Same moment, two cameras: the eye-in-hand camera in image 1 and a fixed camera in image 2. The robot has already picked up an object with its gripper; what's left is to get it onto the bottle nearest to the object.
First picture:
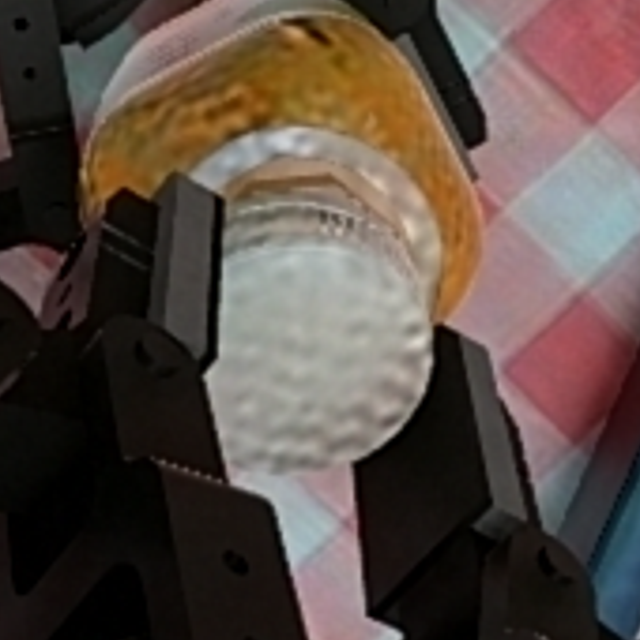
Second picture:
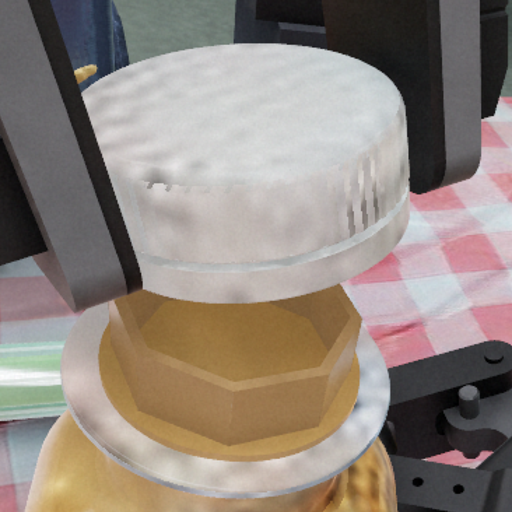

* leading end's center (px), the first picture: (284, 312)
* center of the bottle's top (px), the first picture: (303, 289)
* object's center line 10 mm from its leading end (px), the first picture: (290, 351)
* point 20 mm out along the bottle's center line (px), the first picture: (314, 329)
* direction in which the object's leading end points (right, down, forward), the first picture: [-0.08, -0.50, 0.87]
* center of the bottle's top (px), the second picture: (239, 302)
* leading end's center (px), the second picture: (256, 217)
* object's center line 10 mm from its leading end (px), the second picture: (241, 131)
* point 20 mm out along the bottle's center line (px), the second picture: (250, 153)
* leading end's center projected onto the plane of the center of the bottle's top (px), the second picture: (250, 288)
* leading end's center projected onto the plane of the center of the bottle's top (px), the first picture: (280, 292)
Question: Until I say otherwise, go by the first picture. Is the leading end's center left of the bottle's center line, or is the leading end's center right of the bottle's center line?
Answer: left
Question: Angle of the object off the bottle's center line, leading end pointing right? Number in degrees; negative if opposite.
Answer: -1
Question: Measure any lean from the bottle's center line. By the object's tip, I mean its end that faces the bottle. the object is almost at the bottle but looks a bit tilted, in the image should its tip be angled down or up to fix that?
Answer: its tip should be angled down.
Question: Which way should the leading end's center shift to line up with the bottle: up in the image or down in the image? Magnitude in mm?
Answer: 0 mm
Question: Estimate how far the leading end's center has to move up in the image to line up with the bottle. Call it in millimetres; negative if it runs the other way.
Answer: 0
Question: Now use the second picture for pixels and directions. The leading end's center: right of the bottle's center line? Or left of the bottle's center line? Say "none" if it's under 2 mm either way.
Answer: none
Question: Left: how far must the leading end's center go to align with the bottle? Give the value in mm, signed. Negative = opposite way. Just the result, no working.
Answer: 1
